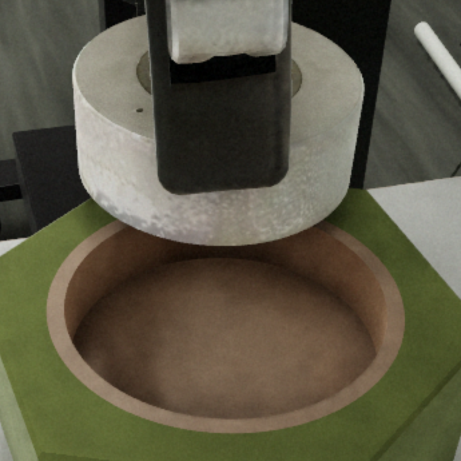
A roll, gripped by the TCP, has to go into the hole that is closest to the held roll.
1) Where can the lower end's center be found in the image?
[215, 164]
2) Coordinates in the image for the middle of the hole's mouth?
[226, 301]
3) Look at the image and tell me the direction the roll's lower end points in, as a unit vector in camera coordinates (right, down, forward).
[-0.06, 0.69, 0.72]
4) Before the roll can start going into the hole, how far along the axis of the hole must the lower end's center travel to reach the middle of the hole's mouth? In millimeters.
3.4 mm
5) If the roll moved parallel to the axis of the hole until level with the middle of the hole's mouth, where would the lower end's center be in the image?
[214, 179]
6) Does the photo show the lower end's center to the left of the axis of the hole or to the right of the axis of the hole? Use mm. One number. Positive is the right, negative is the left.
-3.1
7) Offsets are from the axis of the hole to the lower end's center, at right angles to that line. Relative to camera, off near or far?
Far
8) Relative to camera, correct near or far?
Near
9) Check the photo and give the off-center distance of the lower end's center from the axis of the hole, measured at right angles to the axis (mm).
38.4
